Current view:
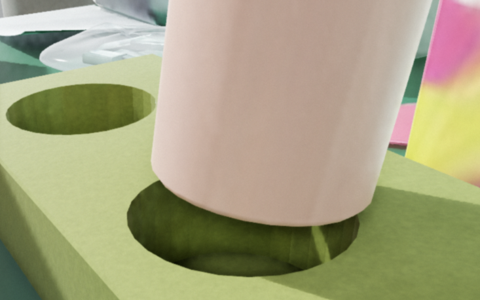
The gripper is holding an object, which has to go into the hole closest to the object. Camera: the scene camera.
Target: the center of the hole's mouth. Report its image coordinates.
[239, 212]
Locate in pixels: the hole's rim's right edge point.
[358, 217]
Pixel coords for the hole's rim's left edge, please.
[128, 207]
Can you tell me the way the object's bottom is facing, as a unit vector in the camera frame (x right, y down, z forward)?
[-0.08, 0.88, 0.47]
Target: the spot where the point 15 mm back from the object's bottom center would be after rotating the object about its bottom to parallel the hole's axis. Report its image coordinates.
[263, 91]
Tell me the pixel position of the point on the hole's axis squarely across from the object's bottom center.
[240, 184]
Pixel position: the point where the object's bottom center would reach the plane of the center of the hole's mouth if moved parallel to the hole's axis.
[255, 207]
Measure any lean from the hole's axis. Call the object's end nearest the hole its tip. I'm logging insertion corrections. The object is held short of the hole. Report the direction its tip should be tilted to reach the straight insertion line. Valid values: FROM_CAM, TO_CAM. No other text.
FROM_CAM
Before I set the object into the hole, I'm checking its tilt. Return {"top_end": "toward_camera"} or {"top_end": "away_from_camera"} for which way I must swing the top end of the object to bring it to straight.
{"top_end": "toward_camera"}
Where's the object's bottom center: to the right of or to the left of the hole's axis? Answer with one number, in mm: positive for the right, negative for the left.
2.7
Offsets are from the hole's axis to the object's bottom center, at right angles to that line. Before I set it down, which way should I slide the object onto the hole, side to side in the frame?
Left
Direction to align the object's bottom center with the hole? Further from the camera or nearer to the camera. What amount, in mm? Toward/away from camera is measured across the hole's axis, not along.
nearer, 1.8 mm
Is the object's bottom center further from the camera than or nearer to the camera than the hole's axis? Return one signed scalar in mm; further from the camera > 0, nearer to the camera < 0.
1.8
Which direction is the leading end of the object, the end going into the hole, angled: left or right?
left
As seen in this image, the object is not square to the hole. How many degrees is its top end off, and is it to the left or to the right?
7 degrees, to the right
